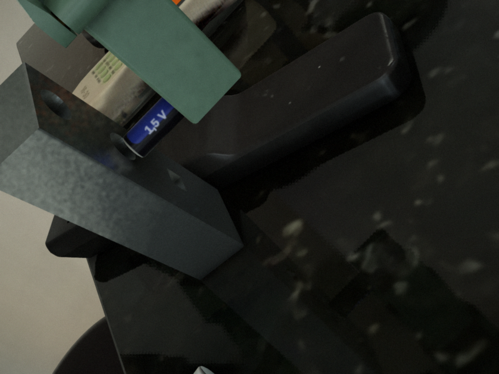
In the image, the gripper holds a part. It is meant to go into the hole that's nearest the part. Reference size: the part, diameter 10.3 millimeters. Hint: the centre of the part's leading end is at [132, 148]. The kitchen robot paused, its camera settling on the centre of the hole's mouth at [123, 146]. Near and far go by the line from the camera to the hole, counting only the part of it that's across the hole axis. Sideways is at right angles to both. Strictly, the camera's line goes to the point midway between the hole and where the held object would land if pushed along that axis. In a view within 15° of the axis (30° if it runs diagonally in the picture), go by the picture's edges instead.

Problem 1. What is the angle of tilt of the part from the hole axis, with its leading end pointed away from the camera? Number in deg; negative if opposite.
-10.9
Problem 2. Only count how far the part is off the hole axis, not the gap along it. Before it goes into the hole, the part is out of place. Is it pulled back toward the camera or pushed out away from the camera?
Pulled back
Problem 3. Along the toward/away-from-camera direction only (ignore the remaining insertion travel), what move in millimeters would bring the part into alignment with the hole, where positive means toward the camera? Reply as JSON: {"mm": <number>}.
{"mm": -2.0}
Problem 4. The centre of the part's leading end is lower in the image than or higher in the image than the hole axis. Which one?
lower
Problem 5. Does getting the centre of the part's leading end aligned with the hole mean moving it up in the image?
yes
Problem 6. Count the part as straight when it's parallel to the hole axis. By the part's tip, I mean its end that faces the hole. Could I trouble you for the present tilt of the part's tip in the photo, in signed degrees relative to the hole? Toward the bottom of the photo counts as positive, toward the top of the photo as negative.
+4.2°
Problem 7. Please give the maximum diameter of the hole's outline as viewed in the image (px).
35 px
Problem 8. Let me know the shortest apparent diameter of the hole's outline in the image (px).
12 px
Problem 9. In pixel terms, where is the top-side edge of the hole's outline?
[110, 133]
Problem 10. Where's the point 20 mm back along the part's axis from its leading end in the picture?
[172, 108]
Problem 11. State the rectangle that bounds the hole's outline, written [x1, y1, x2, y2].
[110, 132, 135, 159]
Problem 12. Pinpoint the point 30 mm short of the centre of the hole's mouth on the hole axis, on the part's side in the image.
[185, 91]
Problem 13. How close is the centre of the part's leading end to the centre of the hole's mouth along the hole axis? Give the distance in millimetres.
2.7 mm
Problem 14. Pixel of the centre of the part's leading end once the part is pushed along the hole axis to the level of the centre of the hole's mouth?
[126, 153]
